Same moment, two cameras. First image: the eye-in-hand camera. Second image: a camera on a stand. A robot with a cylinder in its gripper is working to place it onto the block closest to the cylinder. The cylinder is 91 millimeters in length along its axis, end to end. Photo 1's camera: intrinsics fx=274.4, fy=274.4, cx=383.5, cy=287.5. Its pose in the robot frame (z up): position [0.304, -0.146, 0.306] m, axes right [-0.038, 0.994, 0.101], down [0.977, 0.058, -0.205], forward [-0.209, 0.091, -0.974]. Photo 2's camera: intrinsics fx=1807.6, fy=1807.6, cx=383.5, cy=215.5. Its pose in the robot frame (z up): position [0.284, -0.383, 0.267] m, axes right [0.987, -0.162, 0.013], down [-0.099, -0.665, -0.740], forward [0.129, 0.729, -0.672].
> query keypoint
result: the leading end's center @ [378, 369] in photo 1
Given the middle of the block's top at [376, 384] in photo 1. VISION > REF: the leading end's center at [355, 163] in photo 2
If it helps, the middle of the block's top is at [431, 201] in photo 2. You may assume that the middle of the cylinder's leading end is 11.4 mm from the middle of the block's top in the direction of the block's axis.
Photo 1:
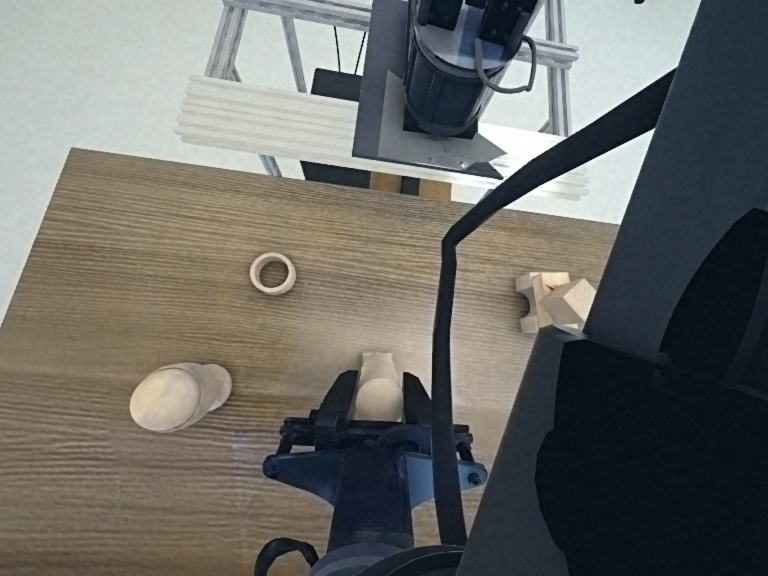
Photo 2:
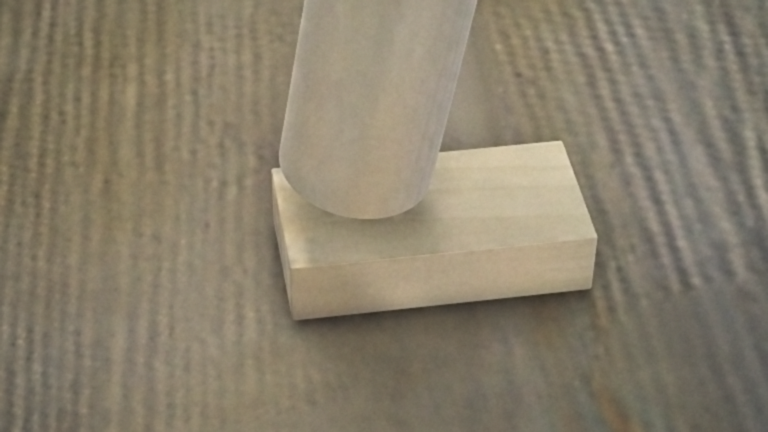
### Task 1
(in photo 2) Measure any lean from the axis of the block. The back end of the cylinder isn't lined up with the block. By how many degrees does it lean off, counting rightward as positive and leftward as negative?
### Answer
+9°
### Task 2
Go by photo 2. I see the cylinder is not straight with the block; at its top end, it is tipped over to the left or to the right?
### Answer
It is tipped to the right.
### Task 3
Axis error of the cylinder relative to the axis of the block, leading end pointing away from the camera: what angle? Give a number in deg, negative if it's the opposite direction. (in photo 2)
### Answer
2
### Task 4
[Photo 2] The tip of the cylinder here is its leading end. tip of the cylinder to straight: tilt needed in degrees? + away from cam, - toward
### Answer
-2°
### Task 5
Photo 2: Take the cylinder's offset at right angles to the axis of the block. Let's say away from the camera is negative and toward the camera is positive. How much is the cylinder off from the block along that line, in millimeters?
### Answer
+2.3 mm
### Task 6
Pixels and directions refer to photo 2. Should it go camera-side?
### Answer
No.
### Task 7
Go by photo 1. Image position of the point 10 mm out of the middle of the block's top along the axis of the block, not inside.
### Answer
[377, 386]
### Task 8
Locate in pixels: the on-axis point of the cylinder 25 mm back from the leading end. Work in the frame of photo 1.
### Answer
[378, 376]
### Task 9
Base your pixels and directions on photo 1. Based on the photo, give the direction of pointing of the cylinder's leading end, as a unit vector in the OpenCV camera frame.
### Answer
[-0.03, 0.07, 1.00]
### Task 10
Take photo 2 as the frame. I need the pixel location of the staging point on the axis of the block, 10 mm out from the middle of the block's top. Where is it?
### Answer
[433, 163]
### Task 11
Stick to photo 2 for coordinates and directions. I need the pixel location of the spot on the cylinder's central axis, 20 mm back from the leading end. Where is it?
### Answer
[372, 85]
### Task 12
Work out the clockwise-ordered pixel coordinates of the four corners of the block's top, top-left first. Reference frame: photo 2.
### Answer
[270, 167], [562, 139], [599, 237], [288, 269]
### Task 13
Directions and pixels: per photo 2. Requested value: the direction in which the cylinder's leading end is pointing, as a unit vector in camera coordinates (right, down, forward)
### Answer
[-0.16, 0.70, 0.70]
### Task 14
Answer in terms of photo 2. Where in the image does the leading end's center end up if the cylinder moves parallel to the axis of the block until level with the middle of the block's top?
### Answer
[355, 207]
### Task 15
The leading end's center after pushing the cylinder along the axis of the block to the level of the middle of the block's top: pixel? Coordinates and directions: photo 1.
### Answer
[377, 368]
